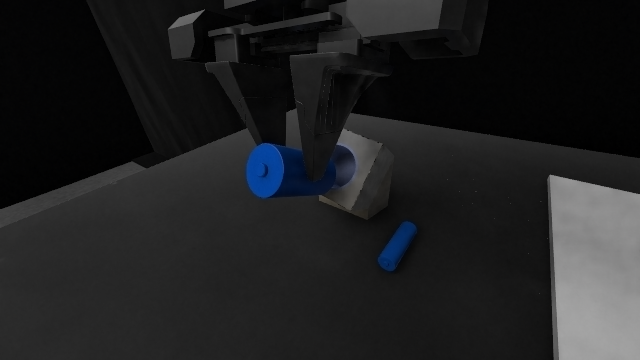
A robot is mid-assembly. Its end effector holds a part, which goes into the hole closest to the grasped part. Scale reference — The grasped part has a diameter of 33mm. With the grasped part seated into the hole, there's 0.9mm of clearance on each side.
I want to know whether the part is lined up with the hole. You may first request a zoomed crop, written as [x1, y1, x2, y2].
[250, 110, 390, 250]
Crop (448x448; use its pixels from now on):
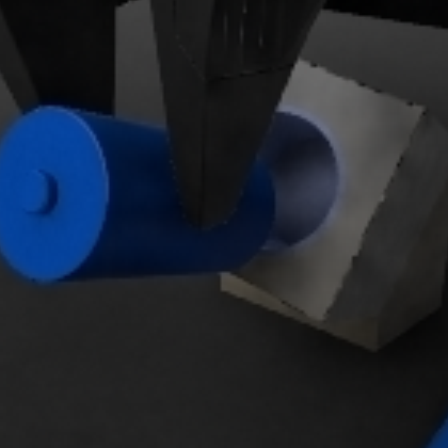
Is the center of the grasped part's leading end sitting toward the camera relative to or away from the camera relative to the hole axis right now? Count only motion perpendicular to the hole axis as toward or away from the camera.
away
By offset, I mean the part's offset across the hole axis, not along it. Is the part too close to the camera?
No.
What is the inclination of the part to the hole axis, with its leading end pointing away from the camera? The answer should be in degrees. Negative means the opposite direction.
-8
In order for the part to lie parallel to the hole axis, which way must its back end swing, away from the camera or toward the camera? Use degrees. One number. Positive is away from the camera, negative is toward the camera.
-8
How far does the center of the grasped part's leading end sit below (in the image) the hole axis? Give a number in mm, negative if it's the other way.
9.5
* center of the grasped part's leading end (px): [220, 206]
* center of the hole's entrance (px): [271, 180]
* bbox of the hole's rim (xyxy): [210, 112, 338, 249]
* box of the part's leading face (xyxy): [168, 139, 277, 272]
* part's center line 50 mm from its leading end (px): [74, 196]
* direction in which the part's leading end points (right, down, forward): [0.57, 0.02, 0.82]
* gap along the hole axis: 8.2 mm
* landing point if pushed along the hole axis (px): [233, 209]
